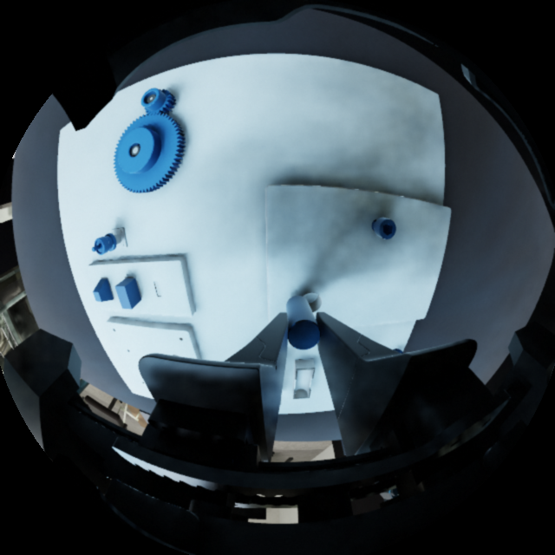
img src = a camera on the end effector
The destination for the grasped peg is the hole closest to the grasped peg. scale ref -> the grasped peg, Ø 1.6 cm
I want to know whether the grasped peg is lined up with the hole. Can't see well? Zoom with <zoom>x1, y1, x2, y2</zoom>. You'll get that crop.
<zoom>240, 290, 360, 410</zoom>
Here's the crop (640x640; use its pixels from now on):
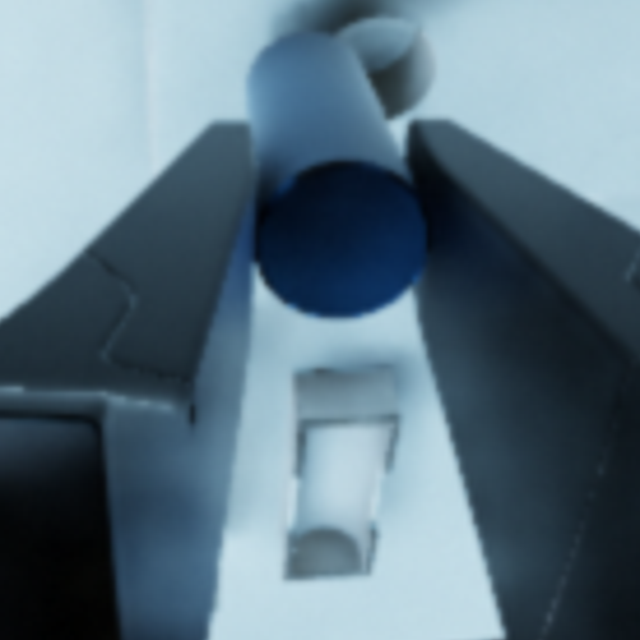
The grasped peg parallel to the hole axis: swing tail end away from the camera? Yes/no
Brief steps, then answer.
Leading end at (305, 88)
30 mm back along its center line: (325, 169)
If it were straight, that would be at (332, 231)
The difference has a component of 56.2 px toward the camera
At about 7.2 px/mm, that's 56.2 / 7.2 = 7.8 mm
Its tail end leans asin(7.8 / 30) = 15° that way, so its leading end points away from the camera
Answer: Yes
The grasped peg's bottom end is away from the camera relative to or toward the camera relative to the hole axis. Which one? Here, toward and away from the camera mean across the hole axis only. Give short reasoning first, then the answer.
Leading end at (305, 88), hole at (376, 72)
Gap along the axis ≈ 4.4 mm
Pushed straight in, it lands at (302, 72)
Its miss has a component of 18.2 px toward the camera
Scale that way ≈ 6.18 px/mm
Offset = 18.2 / 6.18 = 2.9 mm
Answer: Toward
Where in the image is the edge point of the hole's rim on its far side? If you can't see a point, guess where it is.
(387, 121)
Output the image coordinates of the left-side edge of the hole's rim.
(316, 87)
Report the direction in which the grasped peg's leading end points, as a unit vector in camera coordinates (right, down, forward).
[0.03, -0.15, 0.99]
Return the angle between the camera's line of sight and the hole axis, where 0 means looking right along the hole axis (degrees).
32 degrees
